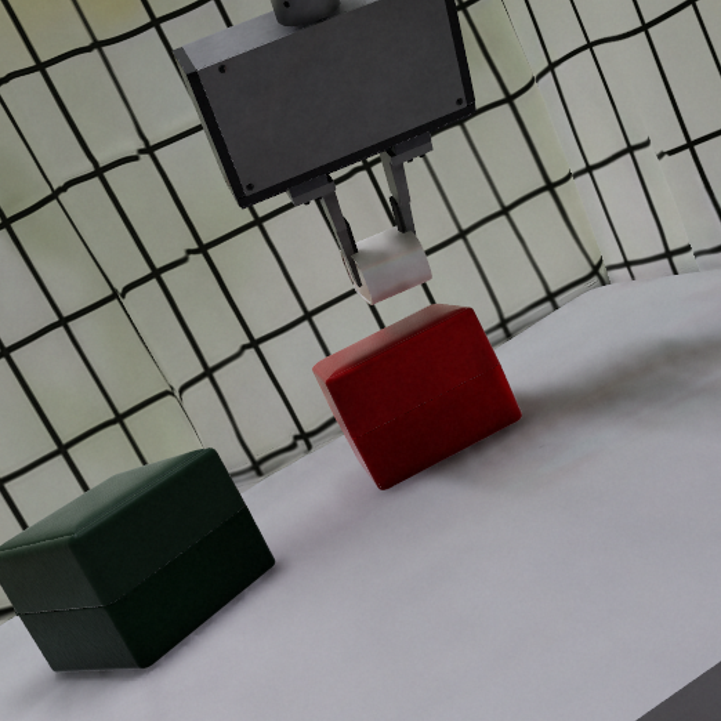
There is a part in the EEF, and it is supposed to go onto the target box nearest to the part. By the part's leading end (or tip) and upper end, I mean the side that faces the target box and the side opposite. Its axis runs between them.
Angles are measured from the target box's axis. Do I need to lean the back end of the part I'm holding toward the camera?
No.
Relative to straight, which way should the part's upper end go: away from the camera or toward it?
Its upper end should go away from the camera.
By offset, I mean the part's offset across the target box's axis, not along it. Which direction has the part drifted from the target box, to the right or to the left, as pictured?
It has drifted to the right.
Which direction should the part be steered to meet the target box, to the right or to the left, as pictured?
It should be steered to the left.
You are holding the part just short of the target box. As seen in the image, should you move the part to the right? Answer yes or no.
No
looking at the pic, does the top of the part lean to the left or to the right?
right
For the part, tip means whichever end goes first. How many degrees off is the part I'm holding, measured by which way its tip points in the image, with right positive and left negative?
-5°
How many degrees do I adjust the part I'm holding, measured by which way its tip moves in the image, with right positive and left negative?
5°
